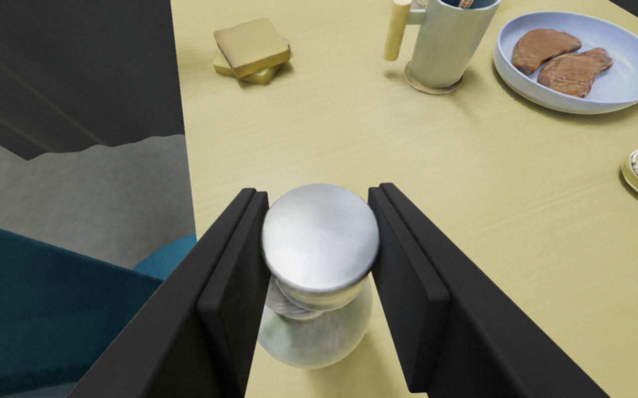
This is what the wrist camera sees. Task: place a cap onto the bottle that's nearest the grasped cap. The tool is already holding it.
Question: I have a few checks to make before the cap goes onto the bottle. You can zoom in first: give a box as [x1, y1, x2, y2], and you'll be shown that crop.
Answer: [210, 160, 440, 390]
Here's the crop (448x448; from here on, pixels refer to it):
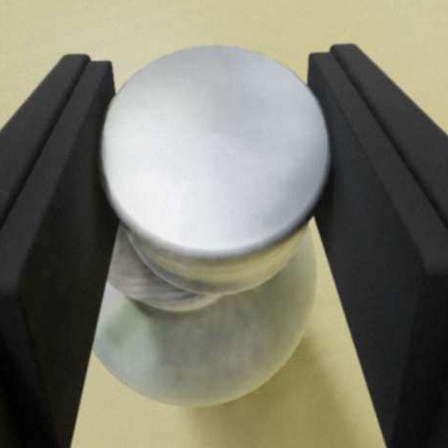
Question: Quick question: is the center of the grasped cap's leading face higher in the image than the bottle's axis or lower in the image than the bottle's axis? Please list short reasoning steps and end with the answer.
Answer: Lower end at (215, 198), bottle at (168, 212)
Gap along the axis ≈ 1.9 mm
Pushed straight on, it lands at (216, 201)
Its miss has a component of 10.9 px toward the top of the picture
Scale that way ≈ 6.27 px/mm
Offset = 10.9 / 6.27 = 1.7 mm
=> Higher
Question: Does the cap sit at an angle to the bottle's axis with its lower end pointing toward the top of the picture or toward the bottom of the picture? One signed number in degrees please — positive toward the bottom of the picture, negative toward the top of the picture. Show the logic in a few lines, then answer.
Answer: Lower end at (215, 198)
20 mm back along its center line: (214, 142)
If it were straight, that would be at (210, 158)
The difference has a component of 15.6 px toward the top of the picture
At about 7.73 px/mm, that's 15.6 / 7.73 = 2.0 mm
Its upper end leans asin(2.0 / 20) = 6° that way, so its lower end points toward the bottom of the picture
=> +6
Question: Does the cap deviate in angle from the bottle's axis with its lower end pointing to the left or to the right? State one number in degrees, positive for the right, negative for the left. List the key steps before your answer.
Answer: Lower end at (215, 198)
20 mm back along its center line: (214, 142)
If it were straight, that would be at (210, 158)
The difference has a component of 3.5 px to the right
At about 8.09 px/mm, that's 3.5 / 8.09 = 0.4 mm
Its upper end leans asin(0.4 / 20) = 1° that way, so its lower end points to the left
=> -1
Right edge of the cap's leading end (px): (307, 198)
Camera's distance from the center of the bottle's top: 8.3 cm
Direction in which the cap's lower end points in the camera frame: [0.02, 0.55, 0.83]
